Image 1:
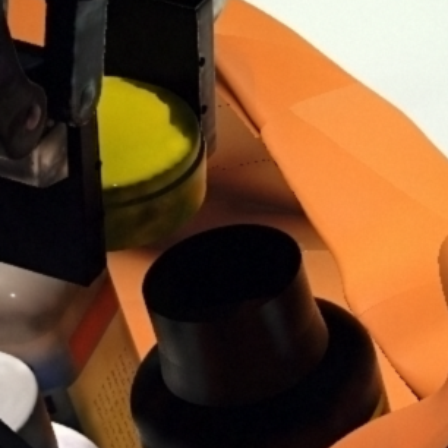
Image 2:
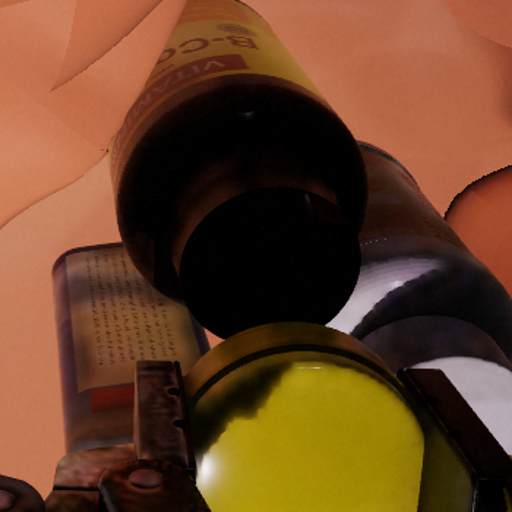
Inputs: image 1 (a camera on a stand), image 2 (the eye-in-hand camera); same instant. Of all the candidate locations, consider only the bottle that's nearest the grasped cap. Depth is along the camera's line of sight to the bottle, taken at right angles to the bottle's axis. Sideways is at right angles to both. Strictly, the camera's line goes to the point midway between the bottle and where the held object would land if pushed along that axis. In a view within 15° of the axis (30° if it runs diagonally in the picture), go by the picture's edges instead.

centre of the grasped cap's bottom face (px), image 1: [101, 191]
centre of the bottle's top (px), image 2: [270, 269]
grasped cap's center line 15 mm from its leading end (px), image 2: [304, 482]
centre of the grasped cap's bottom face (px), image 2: [287, 434]
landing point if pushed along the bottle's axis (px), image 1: [124, 264]
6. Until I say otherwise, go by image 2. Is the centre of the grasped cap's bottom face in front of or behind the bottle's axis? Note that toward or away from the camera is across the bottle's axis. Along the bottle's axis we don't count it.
behind
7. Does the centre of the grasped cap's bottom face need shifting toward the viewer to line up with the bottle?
yes
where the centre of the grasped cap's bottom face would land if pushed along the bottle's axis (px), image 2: [265, 373]
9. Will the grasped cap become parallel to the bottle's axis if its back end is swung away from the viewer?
yes
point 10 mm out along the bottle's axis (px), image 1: [209, 230]
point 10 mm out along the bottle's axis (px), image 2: [282, 299]
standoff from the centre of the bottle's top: 17.6 mm
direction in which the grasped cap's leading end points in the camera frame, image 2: [0.02, -0.25, 0.97]
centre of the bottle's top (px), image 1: [221, 272]
